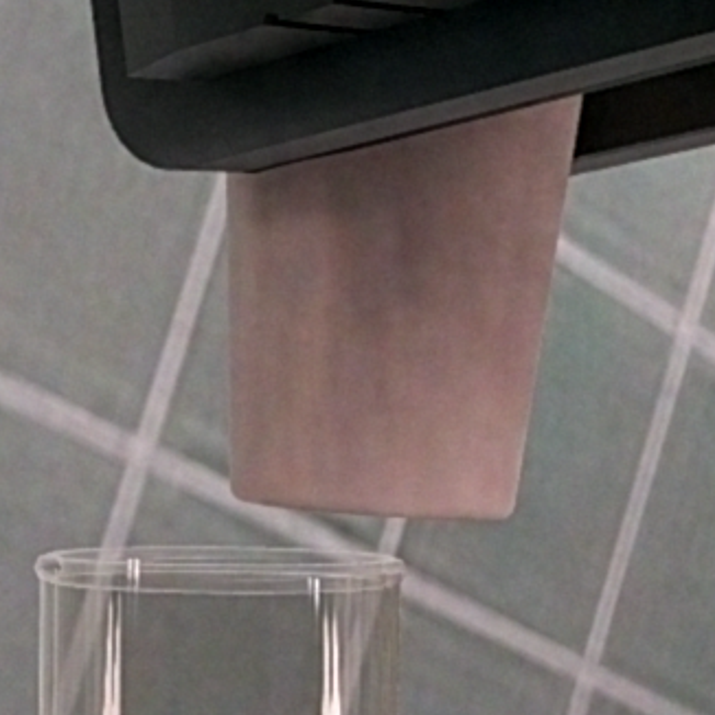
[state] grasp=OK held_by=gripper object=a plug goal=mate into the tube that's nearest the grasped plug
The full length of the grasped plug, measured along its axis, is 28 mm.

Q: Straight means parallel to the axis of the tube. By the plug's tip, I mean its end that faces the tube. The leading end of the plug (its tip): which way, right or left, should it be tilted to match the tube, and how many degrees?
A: Right, 3°

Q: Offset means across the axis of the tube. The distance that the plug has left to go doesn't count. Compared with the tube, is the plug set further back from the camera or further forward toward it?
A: Further back

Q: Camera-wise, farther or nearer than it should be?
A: Farther

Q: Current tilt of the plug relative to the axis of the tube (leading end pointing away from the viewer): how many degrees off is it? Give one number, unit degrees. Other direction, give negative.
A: 1

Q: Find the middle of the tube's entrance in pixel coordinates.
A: (220, 557)

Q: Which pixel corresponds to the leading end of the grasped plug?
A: (370, 509)

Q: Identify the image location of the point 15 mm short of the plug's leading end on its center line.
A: (391, 229)

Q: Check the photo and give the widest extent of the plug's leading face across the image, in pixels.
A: 287 px

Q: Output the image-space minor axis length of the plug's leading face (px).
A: 15 px

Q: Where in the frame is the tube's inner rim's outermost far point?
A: (224, 549)

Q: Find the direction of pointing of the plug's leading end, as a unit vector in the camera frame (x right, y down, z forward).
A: [-0.06, 0.99, 0.14]

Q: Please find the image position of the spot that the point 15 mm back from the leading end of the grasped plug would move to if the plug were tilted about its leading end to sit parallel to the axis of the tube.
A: (375, 229)

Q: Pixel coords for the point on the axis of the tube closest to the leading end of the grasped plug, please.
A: (221, 511)
